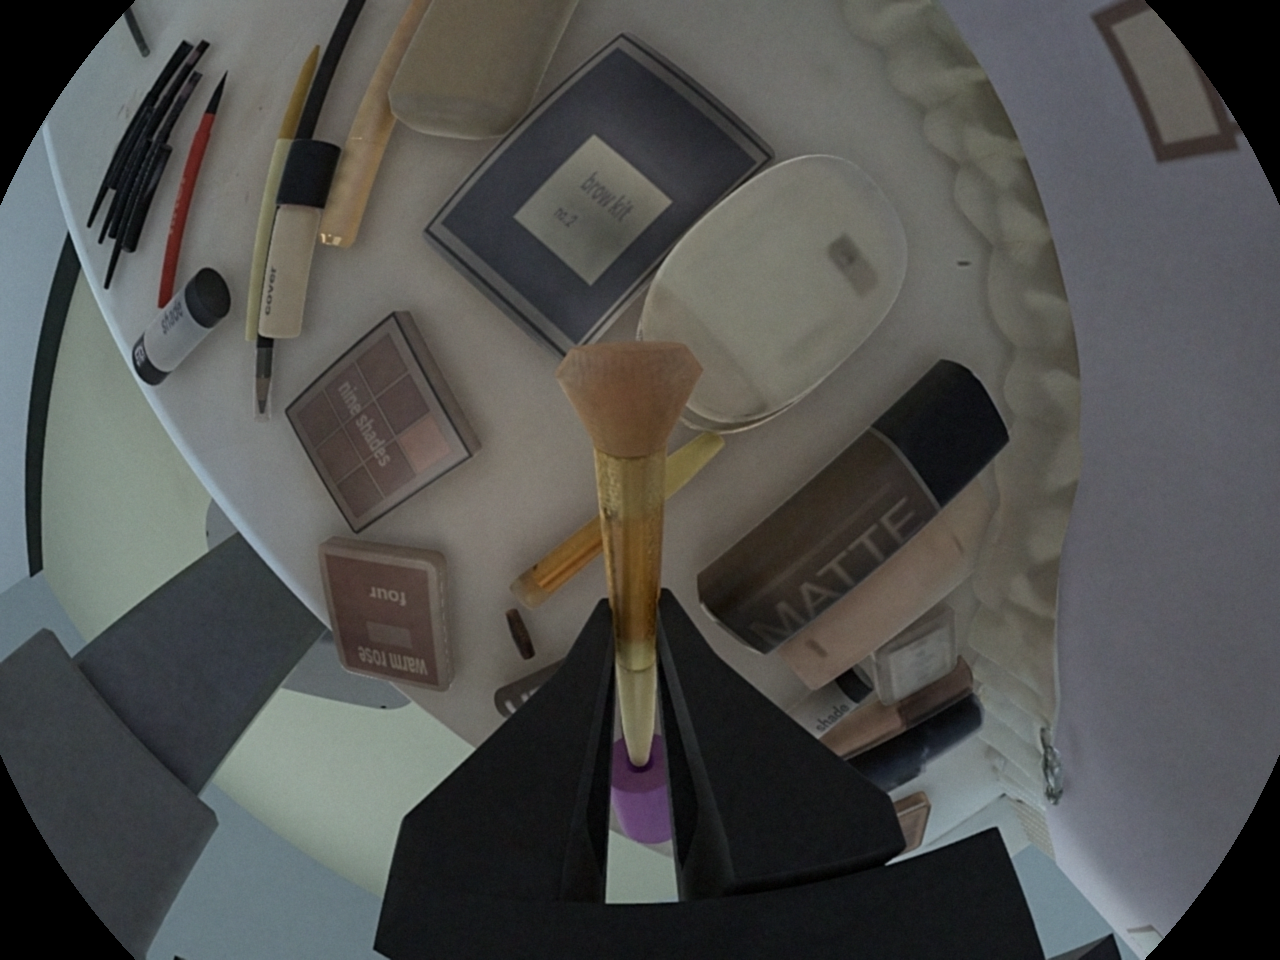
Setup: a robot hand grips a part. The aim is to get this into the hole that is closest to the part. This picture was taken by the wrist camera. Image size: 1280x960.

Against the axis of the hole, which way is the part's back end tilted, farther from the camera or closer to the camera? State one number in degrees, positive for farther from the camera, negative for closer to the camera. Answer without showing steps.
-19

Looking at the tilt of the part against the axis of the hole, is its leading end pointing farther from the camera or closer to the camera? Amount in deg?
19° farther

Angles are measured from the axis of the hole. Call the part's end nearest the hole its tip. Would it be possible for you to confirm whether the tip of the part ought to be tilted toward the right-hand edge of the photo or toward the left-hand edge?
It ought to be tilted toward the right-hand edge.

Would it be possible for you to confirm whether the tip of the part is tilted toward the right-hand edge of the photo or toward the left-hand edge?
It is tilted toward the left-hand edge.

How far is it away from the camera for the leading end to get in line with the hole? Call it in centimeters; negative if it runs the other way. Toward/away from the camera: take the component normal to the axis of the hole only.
0.0
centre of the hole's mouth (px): (639, 761)
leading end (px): (639, 758)
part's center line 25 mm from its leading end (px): (637, 735)
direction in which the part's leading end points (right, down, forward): [0.03, 0.80, 0.59]
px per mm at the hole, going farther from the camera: 1.9
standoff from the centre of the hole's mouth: 0.2 cm
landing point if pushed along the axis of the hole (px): (640, 761)
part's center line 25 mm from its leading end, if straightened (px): (629, 718)
